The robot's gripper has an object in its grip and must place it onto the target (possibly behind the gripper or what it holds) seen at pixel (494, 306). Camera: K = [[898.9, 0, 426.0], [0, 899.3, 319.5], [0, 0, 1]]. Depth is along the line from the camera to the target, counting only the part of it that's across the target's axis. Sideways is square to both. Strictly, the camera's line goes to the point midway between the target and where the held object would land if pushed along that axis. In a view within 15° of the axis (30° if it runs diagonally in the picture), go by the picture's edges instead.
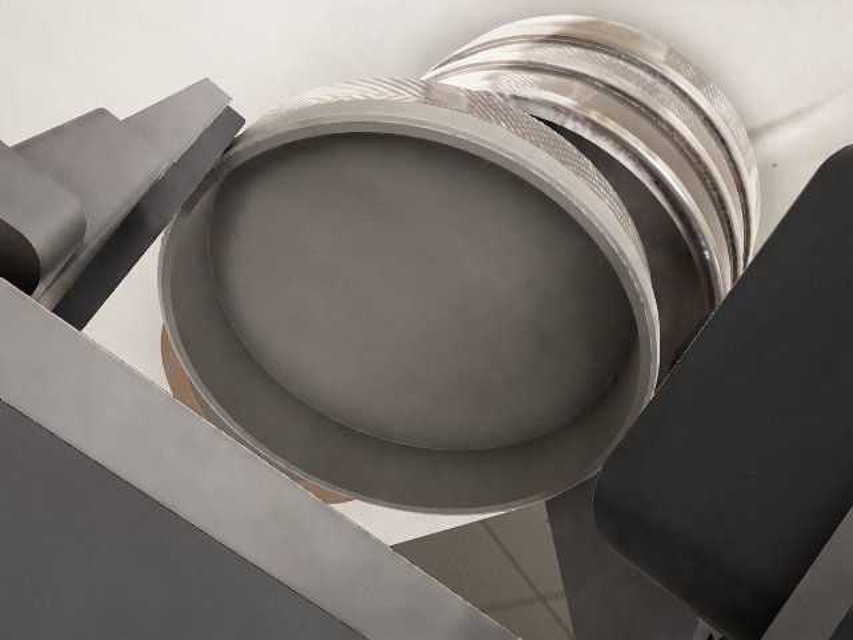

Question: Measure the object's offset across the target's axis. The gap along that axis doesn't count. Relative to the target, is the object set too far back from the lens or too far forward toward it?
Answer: Too far forward toward the lens, 1.5 mm.
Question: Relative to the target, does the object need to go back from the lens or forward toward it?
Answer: Back from the lens, 1.5 mm.
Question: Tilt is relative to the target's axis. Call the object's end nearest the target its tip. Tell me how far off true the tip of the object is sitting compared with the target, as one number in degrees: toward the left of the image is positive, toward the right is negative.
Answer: 13°
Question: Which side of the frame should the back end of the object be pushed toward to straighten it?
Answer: Left
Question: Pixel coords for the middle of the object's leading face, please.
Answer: (417, 292)
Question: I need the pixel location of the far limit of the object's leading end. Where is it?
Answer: (326, 418)
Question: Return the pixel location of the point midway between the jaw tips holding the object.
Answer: (410, 317)
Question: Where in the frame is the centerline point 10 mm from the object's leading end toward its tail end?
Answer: (402, 336)
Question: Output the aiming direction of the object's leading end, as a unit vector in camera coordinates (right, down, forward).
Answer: [0.21, -0.62, 0.76]
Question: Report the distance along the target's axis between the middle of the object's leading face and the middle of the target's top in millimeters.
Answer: 10.6 mm
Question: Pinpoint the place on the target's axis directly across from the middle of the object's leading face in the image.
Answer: (468, 342)
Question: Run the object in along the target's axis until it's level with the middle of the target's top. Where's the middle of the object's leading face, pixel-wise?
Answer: (446, 259)
